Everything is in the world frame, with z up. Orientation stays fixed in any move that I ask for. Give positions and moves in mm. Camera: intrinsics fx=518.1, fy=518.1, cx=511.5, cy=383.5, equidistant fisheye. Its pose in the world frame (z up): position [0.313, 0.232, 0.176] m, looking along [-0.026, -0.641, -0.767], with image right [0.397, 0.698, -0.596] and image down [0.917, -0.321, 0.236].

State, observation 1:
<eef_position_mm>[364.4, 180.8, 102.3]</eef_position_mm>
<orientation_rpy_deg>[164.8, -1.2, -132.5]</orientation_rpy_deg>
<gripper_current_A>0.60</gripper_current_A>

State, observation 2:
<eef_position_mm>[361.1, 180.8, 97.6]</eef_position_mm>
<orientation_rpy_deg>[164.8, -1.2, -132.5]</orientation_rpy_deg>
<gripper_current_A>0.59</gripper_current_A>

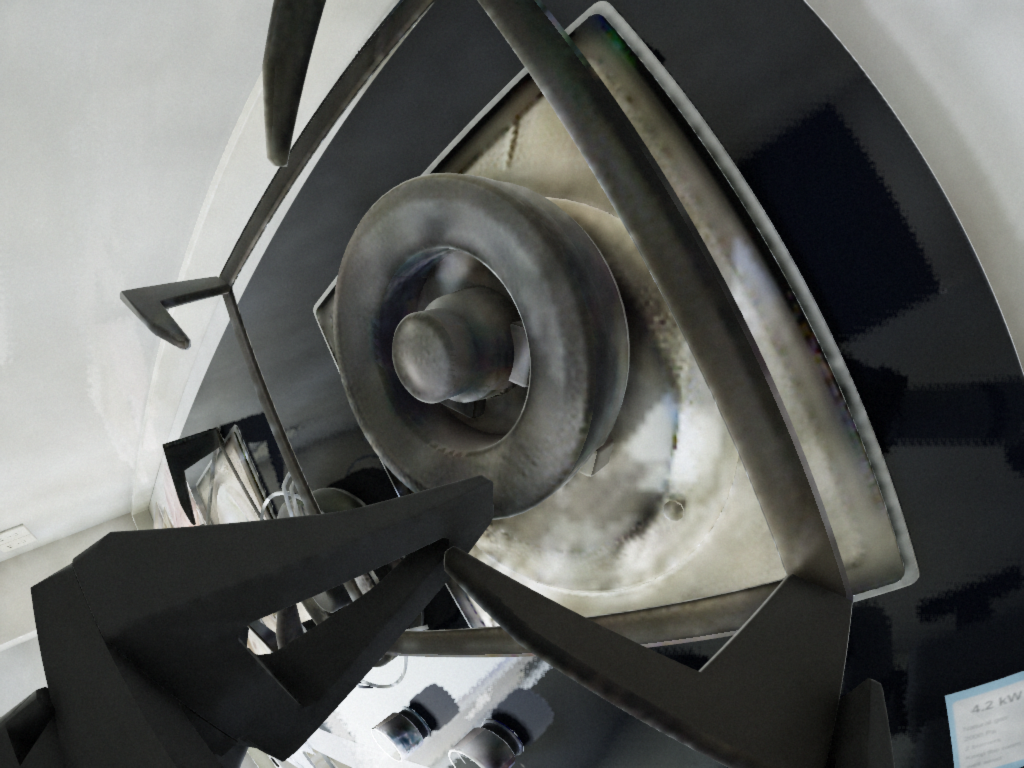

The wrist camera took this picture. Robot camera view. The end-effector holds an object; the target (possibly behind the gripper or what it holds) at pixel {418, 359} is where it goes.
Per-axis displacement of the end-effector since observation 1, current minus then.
[-3.3, 0.0, -4.7]
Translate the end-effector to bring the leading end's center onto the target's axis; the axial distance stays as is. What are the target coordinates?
[357.8, 189.9, 97.6]
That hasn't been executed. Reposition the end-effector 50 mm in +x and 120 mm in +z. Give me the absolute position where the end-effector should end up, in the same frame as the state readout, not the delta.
[411.1, 180.8, 217.6]
